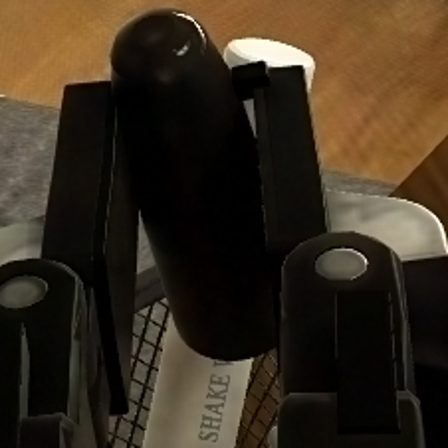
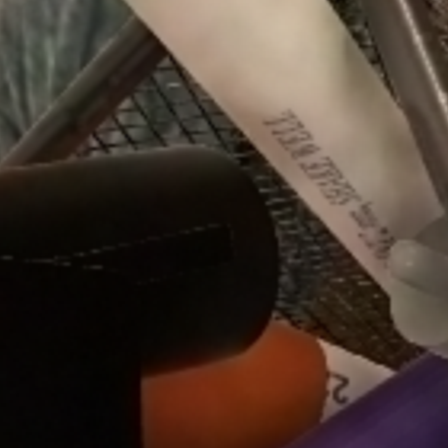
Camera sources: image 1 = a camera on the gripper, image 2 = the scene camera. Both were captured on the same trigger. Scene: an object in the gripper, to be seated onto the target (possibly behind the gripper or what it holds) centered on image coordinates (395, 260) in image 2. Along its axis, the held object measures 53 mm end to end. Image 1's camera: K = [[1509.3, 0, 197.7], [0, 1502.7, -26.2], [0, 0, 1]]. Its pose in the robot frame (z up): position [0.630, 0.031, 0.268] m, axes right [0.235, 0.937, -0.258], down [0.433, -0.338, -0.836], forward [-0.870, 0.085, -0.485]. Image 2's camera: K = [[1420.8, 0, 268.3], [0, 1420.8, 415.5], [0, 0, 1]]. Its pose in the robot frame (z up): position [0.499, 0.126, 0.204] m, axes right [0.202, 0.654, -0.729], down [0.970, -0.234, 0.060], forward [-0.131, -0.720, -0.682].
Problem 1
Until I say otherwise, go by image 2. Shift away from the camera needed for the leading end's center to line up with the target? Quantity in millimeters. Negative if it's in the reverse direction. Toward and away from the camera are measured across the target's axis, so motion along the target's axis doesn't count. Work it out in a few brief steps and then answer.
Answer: Image 2: leading end at (201, 254), target at (395, 260)
Image 1: leading end at (239, 306), target at (279, 430)
Let g be the gap along the axis, d the offset away from image 2's camera, and s the offset downward in image 2
s ≈ -0.1 mm
In image 2 it looks 16.4 mm out along the axis: 0.67 g + 0.75 d = 16.4
In image 1 it looks 0.2 mm across the axis (right is positive): -0.96 d - 0.28 s = 0.2
Solving: g = 24.7 mm, d = -0.2 mm
Answer: 0.2
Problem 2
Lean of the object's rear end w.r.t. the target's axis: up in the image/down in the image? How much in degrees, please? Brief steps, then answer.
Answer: Leading end at (201, 254)
10 mm back along its center line: (112, 271)
If it were straight, that would be at (106, 252)
The difference has a component of 18.2 px down in the image
At about 12.56 px/mm, that's 18.2 / 12.56 = 1.4 mm
Its rear end leans asin(1.4 / 10) = 8° that way, so its leading end points up in the image
Answer: 8 deg down
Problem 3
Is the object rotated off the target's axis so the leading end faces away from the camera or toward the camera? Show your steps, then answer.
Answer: Leading end at (201, 254)
10 mm back along its center line: (112, 271)
If it were straight, that would be at (106, 252)
The difference has a component of 4.6 px toward the camera
At about 7.54 px/mm, that's 4.6 / 7.54 = 0.6 mm
Its rear end leans asin(0.6 / 10) = 3° that way, so its leading end points away from the camera
Answer: away
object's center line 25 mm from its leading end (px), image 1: (202, 186)
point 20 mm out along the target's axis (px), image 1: (246, 333)
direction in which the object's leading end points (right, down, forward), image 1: [0.21, 0.76, 0.61]
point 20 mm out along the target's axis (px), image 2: (243, 257)
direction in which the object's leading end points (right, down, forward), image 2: [0.68, -0.21, 0.70]
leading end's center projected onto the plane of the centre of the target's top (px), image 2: (397, 259)
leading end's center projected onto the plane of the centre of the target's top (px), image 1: (280, 429)
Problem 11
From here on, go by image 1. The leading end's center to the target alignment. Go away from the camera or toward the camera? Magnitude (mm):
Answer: 0.1 mm toward
